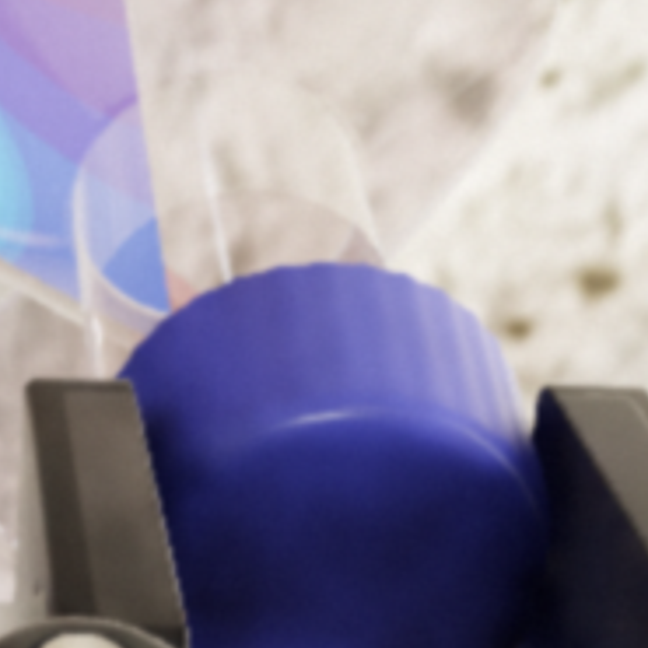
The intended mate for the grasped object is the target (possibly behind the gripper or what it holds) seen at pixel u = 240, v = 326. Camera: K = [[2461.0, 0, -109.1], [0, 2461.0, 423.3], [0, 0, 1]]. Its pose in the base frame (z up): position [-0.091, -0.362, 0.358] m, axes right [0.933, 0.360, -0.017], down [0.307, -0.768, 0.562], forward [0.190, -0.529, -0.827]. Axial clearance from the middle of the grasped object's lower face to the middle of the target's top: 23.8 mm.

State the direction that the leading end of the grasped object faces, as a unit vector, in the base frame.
[-0.01, 0.03, -1.00]
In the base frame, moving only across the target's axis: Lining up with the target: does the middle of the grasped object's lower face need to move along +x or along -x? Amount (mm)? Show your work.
Move right ≈ -3.4 mm, along [0.81, 0.58, 0.00]
Move farther from the camera ≈ 4.3 mm, along [0.58, -0.81, 0.00]
x: -3.4 × 0.81 + 4.3 × 0.58 = -0.3 mm
=> 0.3 mm -x
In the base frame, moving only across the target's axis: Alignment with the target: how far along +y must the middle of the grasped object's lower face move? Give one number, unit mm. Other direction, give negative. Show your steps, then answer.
Move right ≈ -3.4 mm, along [0.81, 0.58, 0.00]
Move farther from the camera ≈ 4.3 mm, along [0.58, -0.81, 0.00]
y: -3.4 × 0.58 + 4.3 × -0.81 = -5.5 mm
=> -5.5
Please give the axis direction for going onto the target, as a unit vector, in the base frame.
[0.00, 0.00, -1.00]
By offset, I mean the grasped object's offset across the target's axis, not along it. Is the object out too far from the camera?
No
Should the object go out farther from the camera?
Yes
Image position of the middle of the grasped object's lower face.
(307, 440)
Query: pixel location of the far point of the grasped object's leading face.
(338, 597)
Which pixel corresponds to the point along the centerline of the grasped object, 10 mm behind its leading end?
(325, 524)
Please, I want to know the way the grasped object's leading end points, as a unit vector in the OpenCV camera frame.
[0.01, -0.59, 0.81]
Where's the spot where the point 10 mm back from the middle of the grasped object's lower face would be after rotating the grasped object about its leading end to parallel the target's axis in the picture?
(325, 521)
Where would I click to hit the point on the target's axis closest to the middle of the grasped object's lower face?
(272, 495)
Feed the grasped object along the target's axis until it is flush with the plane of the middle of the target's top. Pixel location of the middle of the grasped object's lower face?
(271, 274)
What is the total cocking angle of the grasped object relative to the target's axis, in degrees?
2
